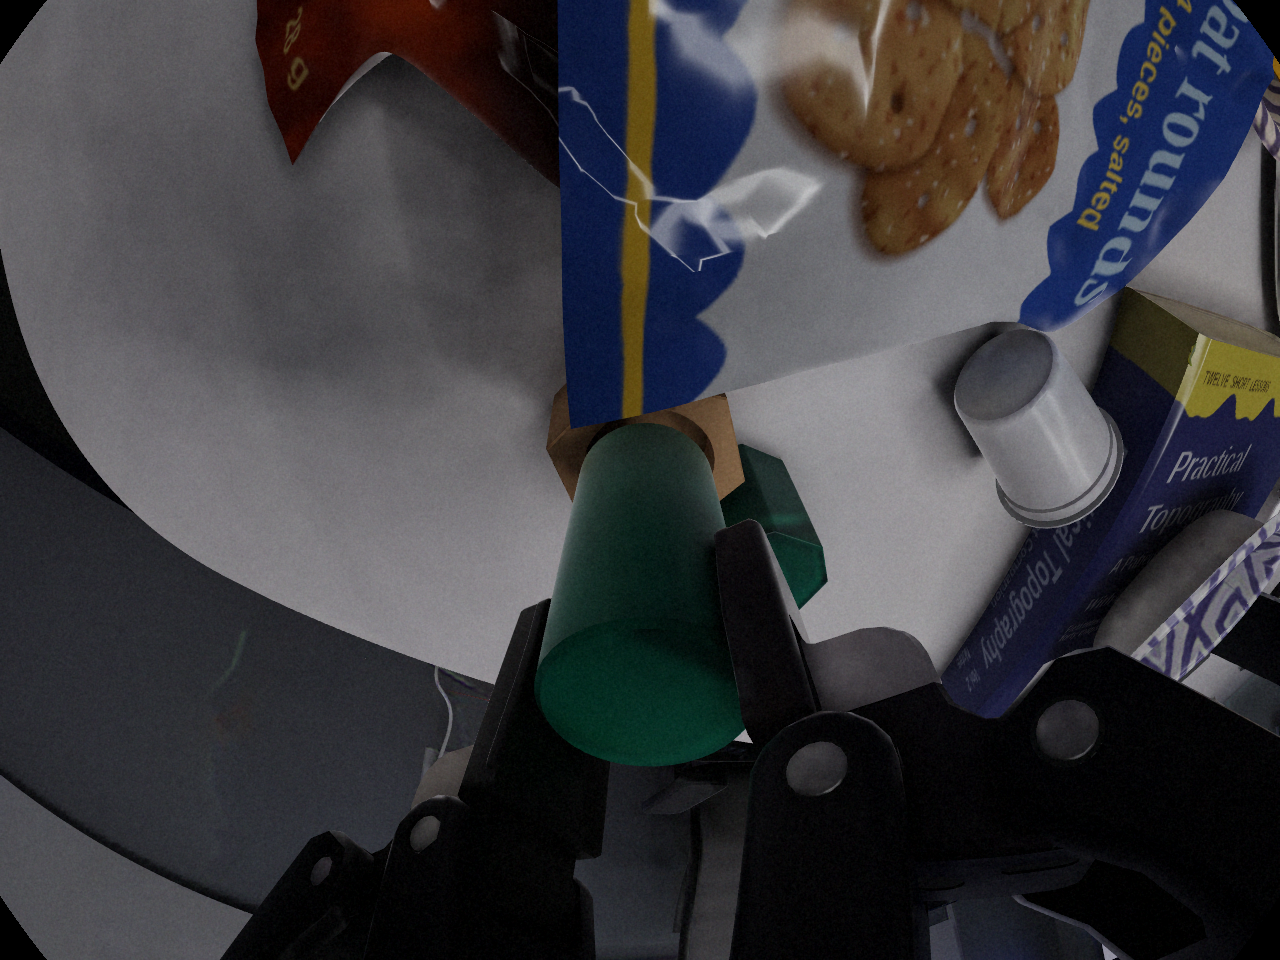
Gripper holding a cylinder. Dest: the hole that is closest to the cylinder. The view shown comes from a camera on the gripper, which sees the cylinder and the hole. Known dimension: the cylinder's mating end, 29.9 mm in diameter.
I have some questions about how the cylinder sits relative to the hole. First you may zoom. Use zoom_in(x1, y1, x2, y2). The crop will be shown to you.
zoom_in(340, 330, 860, 850)
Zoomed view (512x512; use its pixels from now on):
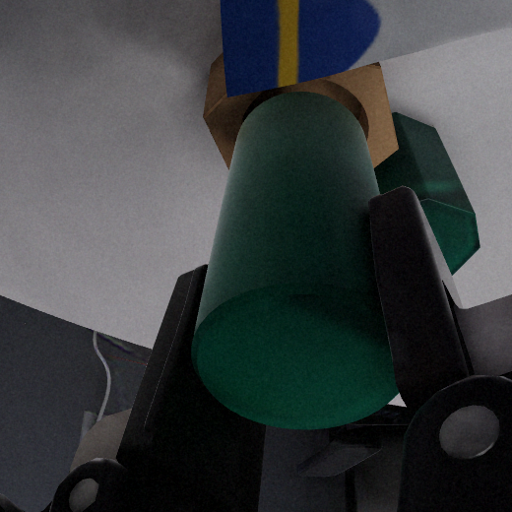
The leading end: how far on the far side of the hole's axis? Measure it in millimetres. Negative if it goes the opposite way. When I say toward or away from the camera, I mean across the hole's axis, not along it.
-3.4
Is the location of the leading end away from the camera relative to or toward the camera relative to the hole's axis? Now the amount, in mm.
toward, 3.4 mm
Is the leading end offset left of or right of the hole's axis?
left
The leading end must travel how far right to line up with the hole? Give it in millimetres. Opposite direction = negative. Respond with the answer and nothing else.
1.4
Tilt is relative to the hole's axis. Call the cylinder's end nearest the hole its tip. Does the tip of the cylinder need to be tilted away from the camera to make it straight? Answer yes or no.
no
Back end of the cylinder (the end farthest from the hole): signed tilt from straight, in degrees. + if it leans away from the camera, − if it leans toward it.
-12°
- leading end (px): (301, 152)
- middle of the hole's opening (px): (304, 134)
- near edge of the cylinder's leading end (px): (294, 90)
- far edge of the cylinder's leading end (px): (307, 208)
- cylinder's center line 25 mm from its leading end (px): (298, 214)
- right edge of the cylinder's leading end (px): (367, 146)
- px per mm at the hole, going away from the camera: 3.3
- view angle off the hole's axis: 37 deg
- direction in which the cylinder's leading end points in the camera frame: [0.03, -0.44, 0.90]
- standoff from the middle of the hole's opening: 11.3 mm
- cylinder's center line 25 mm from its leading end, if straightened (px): (310, 235)
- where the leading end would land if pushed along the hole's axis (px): (297, 123)
